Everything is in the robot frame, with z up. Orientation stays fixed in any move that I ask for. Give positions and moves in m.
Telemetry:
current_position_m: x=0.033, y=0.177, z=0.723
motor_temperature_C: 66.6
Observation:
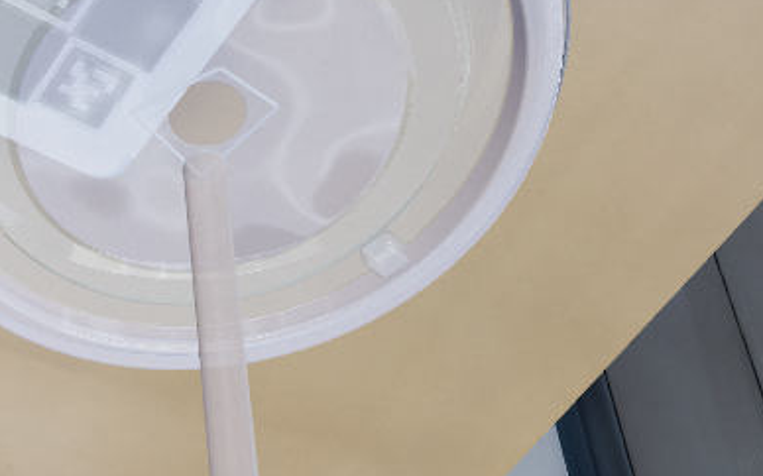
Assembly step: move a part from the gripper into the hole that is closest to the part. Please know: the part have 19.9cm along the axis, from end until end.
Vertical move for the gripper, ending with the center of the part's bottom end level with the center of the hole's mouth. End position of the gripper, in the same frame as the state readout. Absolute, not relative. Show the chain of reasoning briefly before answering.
Now at x=0.033, y=0.177, z=0.723
Move by x=0.000, y=0.000, z=-0.013
x: 0.033 + 0.000 = 0.033
y: 0.177 + 0.000 = 0.177
z: 0.723 - 0.013 = 0.710
=> x=0.033, y=0.177, z=0.710
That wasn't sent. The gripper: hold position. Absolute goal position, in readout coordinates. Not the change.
x=0.033, y=0.177, z=0.723
